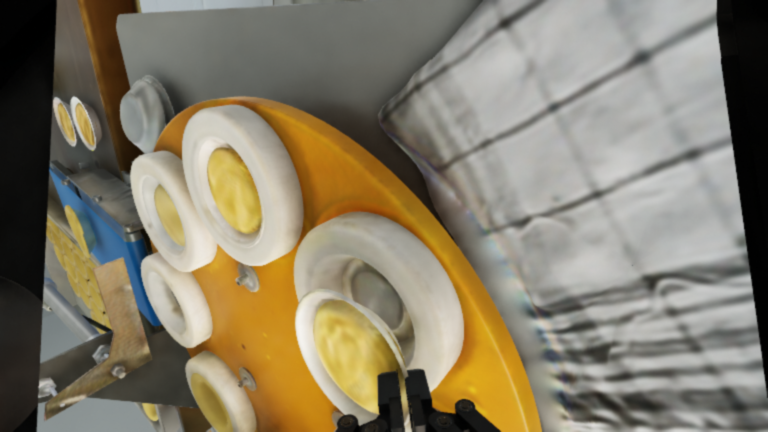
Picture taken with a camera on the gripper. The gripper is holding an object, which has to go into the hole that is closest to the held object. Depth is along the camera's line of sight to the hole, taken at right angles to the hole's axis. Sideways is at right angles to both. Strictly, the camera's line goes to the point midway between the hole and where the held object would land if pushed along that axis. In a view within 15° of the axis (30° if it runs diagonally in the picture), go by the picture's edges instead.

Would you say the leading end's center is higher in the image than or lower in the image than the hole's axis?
Lower

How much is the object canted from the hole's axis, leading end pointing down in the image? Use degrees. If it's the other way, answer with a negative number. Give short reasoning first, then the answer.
Leading end at (367, 345)
10 mm back along its center line: (353, 356)
If it were straight, that would be at (353, 357)
The difference has a component of 0.3 px up in the image
At about 2.14 px/mm, that's 0.3 / 2.14 = 0.1 mm
Its back end leans asin(0.1 / 10) = 1° that way, so its leading end points down in the image
Final answer: 1

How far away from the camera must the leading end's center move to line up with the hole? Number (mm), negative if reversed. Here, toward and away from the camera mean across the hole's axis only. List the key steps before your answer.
Leading end at (367, 345), hole at (359, 316)
Gap along the axis ≈ 9.1 mm
Pushed straight in, it lands at (378, 335)
Its miss has a component of 3.8 px closer to the camera
Scale that way ≈ 1.14 px/mm
Offset = 3.8 / 1.14 = 3.3 mm
Final answer: 3.3
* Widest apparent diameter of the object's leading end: 102 px
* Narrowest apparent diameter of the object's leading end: 56 px
